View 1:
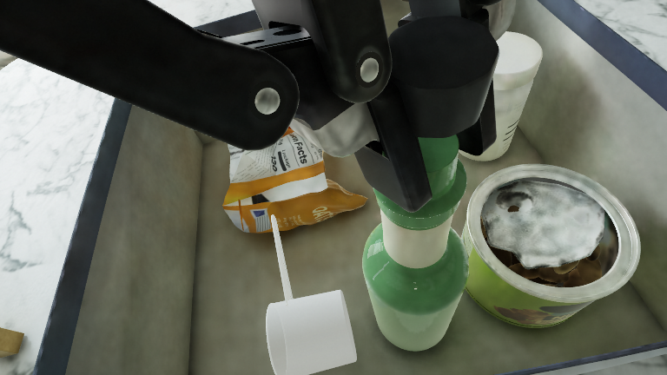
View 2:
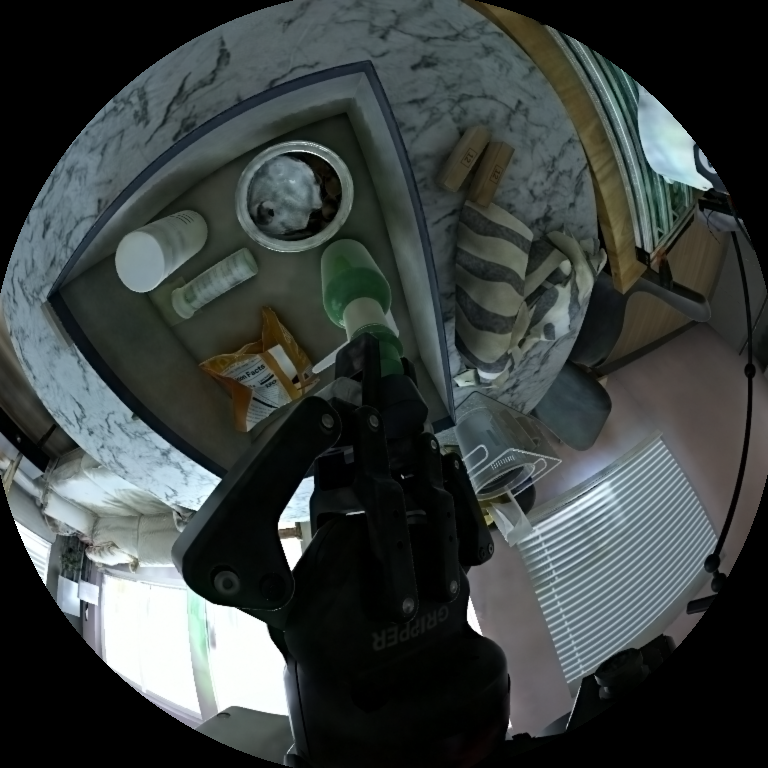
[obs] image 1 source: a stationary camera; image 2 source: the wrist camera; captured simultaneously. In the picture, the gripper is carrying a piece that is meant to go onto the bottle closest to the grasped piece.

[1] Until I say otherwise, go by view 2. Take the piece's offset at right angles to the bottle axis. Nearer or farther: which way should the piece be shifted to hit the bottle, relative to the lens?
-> Farther
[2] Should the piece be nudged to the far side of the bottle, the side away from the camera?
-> Yes
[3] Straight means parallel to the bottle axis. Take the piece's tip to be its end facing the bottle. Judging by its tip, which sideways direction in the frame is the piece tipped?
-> Left
